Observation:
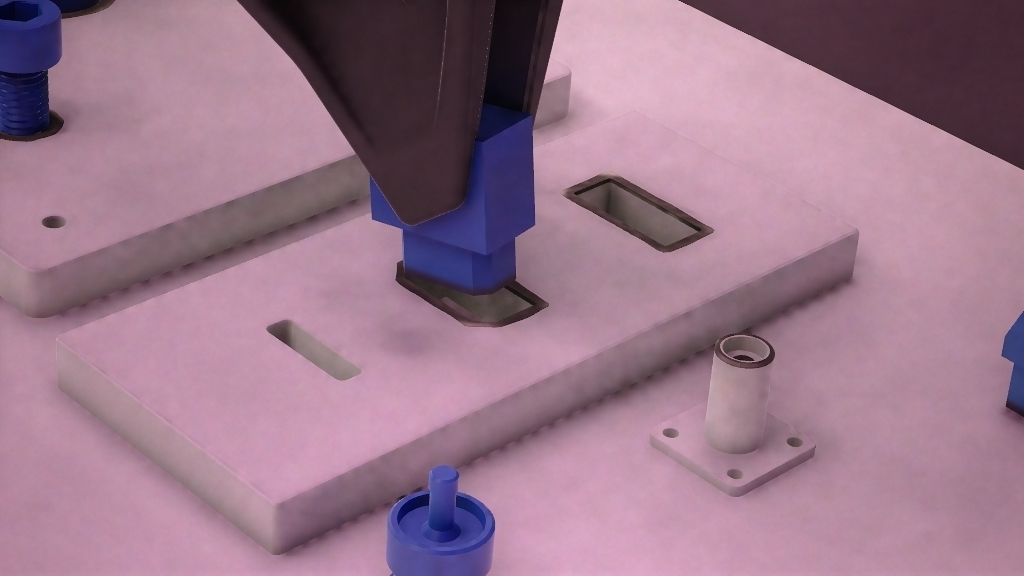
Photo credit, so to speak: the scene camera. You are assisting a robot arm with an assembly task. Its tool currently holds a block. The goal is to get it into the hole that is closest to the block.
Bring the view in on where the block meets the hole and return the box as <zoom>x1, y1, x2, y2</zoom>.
<zoom>330, 110, 620, 400</zoom>
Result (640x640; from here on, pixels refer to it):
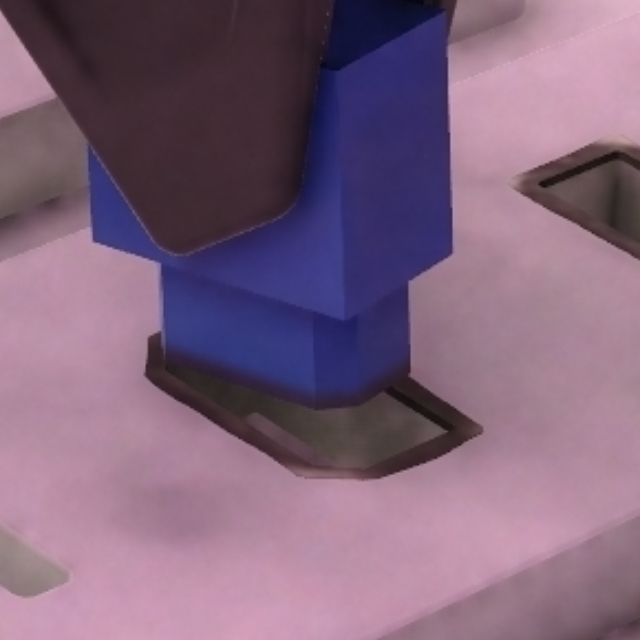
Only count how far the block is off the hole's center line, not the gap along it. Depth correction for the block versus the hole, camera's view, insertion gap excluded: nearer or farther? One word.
nearer
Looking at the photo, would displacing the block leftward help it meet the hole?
No
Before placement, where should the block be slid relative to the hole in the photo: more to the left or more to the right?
It should be slid more to the right.
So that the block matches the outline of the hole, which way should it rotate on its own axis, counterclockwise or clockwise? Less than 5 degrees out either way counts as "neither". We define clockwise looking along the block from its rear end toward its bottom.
Clockwise
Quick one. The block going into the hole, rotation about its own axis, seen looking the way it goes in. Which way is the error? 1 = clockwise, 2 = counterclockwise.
2
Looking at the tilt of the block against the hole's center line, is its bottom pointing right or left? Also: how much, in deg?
5 degrees right
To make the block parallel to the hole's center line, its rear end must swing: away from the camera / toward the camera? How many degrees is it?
4 degrees toward
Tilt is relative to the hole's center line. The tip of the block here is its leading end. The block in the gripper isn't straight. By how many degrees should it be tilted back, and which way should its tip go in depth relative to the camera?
4°, tip away from the camera
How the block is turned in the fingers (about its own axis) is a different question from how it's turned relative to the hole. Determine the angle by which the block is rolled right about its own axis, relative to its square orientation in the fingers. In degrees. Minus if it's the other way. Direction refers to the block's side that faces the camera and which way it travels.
-1
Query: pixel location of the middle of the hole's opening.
(299, 391)
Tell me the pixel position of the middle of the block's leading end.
(276, 363)
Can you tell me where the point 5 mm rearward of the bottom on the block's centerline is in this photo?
(273, 296)
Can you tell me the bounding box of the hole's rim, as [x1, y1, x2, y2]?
[165, 312, 448, 467]
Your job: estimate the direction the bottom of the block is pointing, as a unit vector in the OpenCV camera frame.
[0.02, 0.89, 0.46]
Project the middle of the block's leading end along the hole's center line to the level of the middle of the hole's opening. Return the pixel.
(274, 383)
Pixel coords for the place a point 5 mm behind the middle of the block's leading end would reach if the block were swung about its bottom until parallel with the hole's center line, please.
(280, 299)
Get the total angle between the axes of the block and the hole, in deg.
7
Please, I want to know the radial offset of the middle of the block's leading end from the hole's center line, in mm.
2
